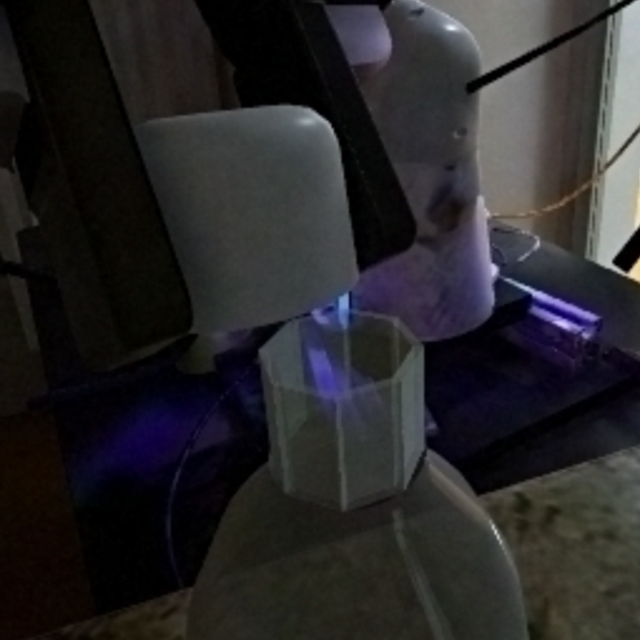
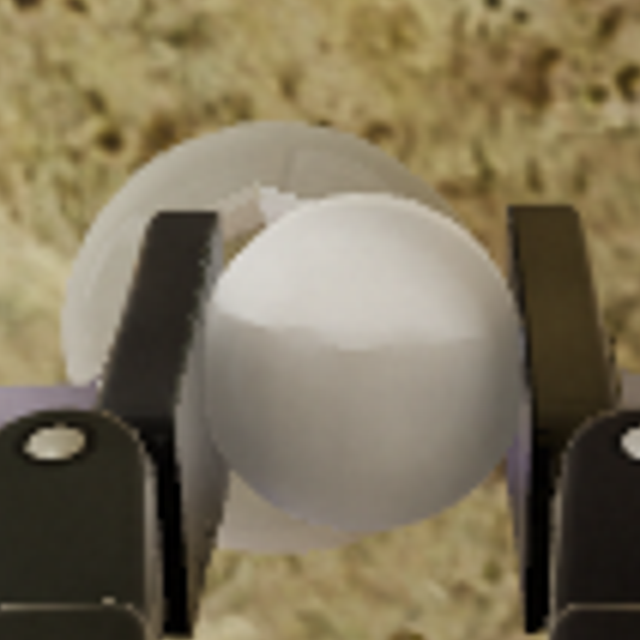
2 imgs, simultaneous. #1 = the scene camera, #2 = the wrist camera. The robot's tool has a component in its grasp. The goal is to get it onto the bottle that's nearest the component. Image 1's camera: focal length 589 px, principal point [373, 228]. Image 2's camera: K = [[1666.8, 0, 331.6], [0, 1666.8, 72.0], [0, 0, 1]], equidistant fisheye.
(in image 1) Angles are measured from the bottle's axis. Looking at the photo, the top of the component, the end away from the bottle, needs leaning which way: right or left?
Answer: right

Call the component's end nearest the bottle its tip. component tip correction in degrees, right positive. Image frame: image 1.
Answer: -3

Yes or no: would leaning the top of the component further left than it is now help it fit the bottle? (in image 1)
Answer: no

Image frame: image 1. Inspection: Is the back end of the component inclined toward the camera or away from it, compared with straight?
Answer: The back end is inclined 10° away from the camera.

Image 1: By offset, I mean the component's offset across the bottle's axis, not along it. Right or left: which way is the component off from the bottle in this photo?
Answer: It's off to the left.

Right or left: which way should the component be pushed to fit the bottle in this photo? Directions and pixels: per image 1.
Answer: It should be pushed to the right.
